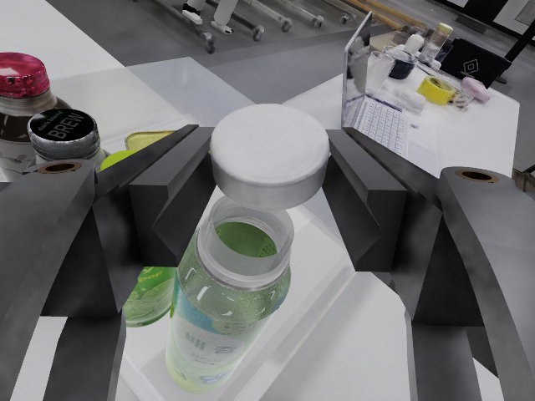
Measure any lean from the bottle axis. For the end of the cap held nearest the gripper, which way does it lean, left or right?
left

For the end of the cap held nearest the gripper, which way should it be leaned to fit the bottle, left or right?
right

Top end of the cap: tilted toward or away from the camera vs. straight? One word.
toward

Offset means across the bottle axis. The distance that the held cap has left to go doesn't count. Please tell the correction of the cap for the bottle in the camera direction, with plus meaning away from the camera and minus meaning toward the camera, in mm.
-8.5 mm
